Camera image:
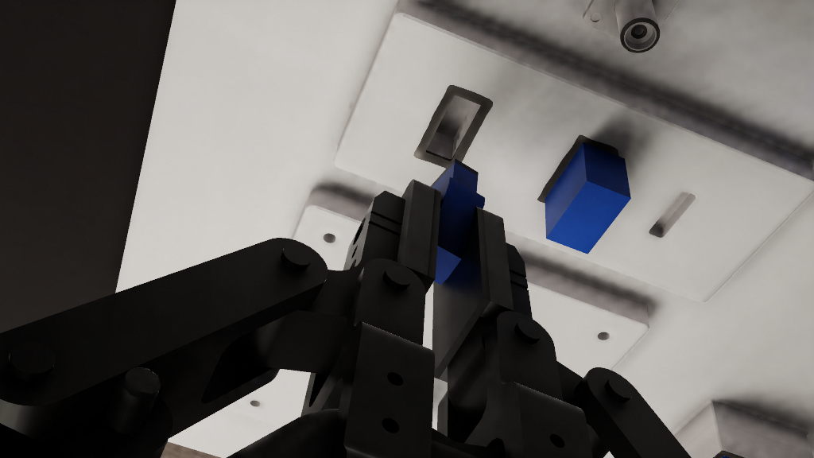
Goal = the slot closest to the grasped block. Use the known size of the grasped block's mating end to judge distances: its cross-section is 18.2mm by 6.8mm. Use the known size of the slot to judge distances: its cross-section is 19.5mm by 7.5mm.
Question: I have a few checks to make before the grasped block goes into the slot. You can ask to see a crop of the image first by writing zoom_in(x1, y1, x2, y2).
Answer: zoom_in(330, 30, 580, 280)
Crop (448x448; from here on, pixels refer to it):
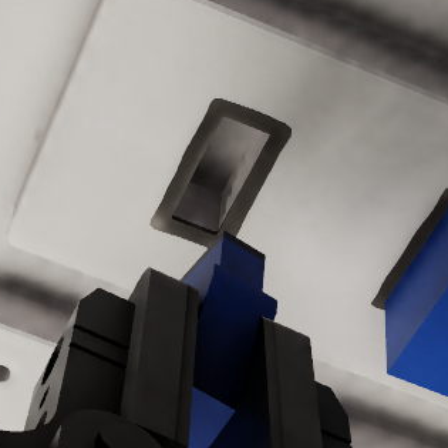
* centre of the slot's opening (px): (219, 177)
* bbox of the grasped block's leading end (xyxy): [149, 230, 266, 337]
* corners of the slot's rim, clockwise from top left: (222, 115), (272, 134), (216, 236), (169, 218)
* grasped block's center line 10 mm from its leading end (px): (200, 333)
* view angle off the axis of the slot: 35 degrees
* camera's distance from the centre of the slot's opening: 21.0 cm
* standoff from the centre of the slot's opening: 18.4 mm
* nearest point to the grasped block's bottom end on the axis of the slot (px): (210, 256)
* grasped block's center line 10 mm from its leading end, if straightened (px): (201, 333)
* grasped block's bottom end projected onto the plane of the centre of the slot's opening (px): (215, 206)
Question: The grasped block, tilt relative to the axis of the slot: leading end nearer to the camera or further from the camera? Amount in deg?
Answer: 0 degrees
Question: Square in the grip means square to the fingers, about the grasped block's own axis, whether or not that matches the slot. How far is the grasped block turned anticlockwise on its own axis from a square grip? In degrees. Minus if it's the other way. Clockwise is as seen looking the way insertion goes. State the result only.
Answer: -8
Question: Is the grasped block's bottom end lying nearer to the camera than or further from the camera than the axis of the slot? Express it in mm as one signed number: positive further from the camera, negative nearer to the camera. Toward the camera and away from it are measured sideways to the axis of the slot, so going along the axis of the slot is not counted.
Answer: 5.0
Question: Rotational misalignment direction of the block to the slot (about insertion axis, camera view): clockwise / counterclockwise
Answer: clockwise
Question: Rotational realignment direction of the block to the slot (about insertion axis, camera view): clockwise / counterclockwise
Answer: counterclockwise
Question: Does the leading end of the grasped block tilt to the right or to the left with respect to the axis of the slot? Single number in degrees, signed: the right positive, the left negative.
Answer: 1
